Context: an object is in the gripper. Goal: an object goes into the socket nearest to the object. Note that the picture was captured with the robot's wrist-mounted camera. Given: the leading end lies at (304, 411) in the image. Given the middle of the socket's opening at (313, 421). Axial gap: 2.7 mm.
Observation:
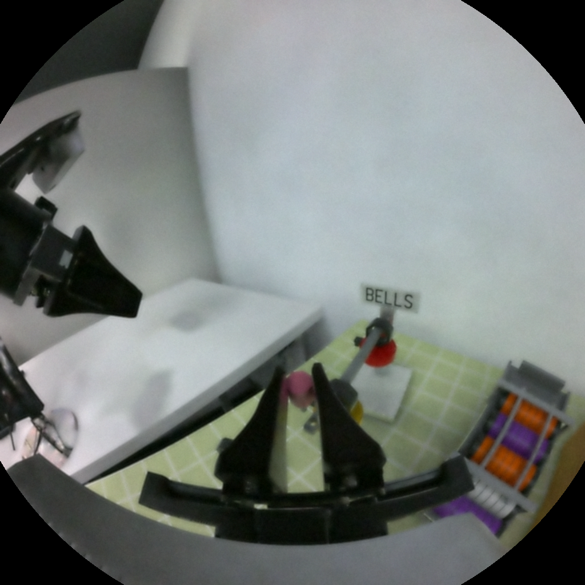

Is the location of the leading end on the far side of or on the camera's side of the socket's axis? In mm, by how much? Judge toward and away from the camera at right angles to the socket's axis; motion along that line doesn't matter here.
far side, 8.9 mm
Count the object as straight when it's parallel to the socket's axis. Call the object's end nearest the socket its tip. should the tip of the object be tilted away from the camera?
no
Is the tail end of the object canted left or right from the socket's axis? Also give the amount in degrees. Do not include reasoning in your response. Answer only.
right, 0.2 degrees
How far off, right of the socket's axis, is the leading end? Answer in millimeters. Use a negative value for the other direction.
-5.6
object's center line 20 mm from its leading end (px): (302, 400)
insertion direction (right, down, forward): [0.13, 0.90, 0.42]
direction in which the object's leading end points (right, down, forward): [0.10, 0.77, 0.63]
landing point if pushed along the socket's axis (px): (304, 413)
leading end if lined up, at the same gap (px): (313, 419)
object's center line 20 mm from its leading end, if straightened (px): (301, 394)
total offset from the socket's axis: 10.5 mm
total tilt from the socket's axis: 14.7 degrees
